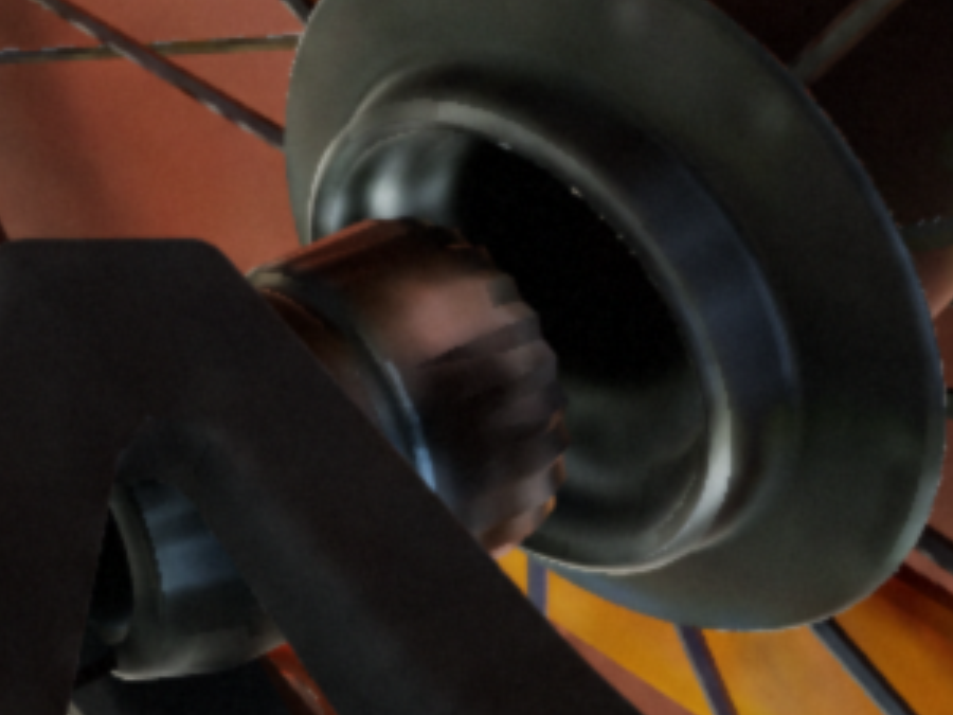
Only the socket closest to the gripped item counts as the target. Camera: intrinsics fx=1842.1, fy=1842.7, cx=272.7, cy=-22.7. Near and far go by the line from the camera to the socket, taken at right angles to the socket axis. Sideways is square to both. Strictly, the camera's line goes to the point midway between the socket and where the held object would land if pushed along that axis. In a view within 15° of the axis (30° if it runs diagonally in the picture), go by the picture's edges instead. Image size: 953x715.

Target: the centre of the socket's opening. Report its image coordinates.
[493, 346]
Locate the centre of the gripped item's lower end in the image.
[462, 371]
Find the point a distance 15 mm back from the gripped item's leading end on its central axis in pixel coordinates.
[289, 446]
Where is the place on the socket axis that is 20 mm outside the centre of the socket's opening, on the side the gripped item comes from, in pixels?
[306, 495]
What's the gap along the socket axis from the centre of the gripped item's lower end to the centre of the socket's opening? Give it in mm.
6.1 mm
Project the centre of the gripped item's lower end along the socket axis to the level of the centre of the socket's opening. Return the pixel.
[516, 328]
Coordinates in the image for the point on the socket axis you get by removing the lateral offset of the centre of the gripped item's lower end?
[440, 388]
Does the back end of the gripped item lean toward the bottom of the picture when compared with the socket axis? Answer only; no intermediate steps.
No
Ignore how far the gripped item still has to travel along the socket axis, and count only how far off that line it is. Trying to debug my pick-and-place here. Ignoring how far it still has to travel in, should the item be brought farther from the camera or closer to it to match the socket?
Farther
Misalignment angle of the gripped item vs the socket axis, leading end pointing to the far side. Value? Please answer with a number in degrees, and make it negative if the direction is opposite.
-0.2
